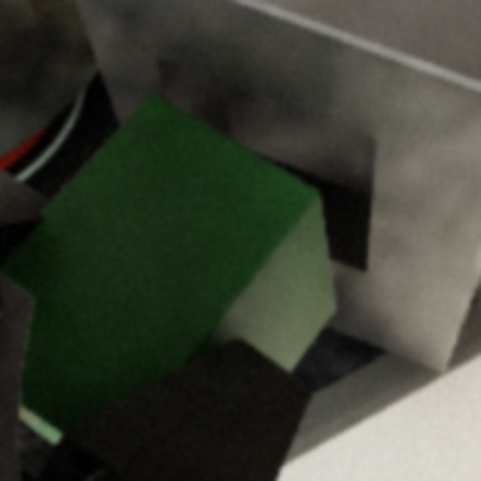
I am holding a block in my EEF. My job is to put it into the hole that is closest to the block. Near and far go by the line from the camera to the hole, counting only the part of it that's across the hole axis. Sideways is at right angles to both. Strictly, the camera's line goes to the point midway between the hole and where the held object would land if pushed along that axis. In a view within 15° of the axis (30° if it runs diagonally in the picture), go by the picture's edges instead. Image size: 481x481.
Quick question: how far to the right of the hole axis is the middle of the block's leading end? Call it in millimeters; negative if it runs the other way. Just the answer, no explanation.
-0.3
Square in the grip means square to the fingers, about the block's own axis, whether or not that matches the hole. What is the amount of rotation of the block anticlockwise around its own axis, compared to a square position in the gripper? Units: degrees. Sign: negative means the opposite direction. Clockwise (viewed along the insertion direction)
7
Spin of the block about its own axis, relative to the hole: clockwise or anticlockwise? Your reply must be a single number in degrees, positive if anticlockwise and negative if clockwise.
3
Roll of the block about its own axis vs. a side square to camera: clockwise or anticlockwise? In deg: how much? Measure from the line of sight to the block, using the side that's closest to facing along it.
anticlockwise, 22 deg
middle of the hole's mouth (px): (274, 177)
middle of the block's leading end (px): (254, 209)
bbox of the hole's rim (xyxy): [156, 56, 376, 273]
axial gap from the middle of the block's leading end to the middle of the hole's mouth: 5.5 mm
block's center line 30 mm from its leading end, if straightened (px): (147, 410)
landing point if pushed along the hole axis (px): (271, 177)
